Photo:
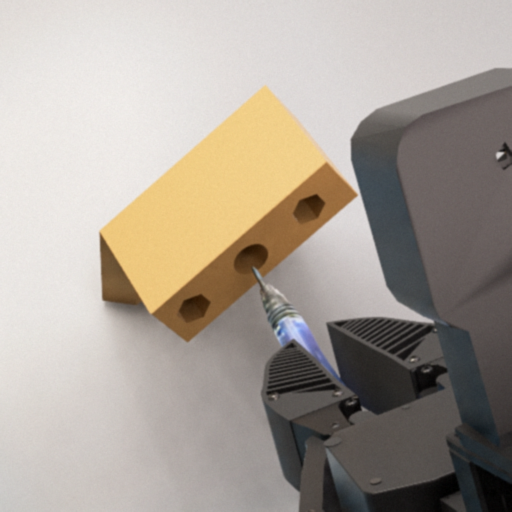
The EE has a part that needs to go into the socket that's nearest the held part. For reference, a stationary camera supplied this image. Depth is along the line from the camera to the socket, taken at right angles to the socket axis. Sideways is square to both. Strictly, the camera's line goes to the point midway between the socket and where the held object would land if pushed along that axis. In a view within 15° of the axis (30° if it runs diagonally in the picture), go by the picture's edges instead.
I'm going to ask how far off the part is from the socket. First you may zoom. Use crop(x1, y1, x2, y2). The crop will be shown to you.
crop(180, 210, 310, 340)
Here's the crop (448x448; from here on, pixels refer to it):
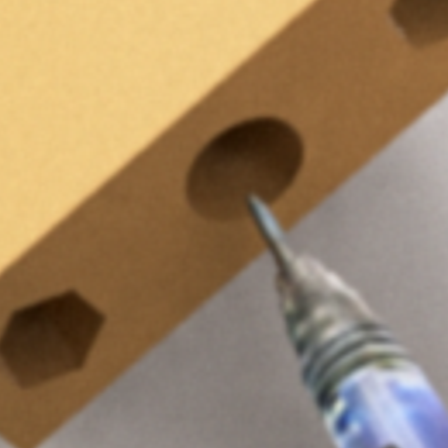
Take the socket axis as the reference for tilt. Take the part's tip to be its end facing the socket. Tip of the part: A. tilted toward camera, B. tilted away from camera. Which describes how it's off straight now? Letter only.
A
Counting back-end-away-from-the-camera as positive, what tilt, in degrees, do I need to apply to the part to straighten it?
-7 degrees
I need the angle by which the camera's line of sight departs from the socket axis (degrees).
48°
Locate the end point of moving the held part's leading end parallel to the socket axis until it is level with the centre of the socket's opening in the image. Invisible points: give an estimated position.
[241, 184]
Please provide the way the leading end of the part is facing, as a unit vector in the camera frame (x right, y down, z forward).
[-0.43, -0.70, 0.57]
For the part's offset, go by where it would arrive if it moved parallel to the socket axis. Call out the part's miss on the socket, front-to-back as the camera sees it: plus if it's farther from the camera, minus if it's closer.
+1.6 mm
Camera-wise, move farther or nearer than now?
Nearer
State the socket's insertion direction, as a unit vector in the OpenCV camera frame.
[-0.43, -0.61, 0.67]
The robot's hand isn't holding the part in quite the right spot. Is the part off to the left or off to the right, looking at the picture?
It's off to the left.
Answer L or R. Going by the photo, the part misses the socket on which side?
L
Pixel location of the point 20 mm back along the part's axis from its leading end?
[334, 335]
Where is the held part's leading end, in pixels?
[249, 195]
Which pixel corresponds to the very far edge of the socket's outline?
[269, 205]
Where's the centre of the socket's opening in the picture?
[244, 169]
